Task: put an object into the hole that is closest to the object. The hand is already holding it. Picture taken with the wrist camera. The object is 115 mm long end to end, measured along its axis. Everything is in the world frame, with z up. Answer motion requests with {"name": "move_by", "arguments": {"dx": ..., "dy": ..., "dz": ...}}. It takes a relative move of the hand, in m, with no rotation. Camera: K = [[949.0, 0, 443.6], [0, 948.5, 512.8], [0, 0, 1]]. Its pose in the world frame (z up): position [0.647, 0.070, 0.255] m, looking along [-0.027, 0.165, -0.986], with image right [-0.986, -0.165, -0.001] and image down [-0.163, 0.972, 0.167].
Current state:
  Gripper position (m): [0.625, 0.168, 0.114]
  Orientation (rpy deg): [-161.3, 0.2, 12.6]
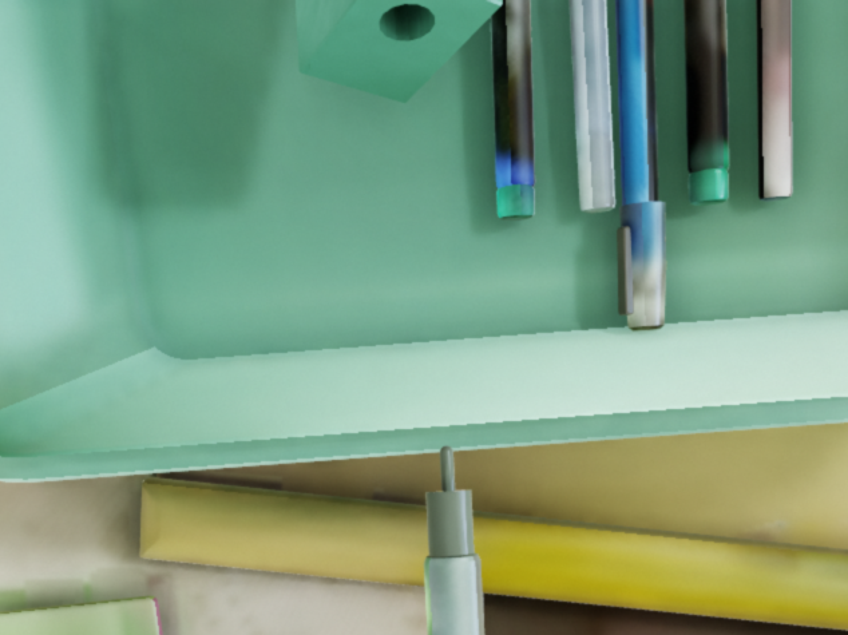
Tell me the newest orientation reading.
[-161.3, 0.2, 12.6]

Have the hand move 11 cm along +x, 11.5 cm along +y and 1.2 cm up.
{"name": "move_by", "arguments": {"dx": 0.110, "dy": 0.115, "dz": 0.012}}
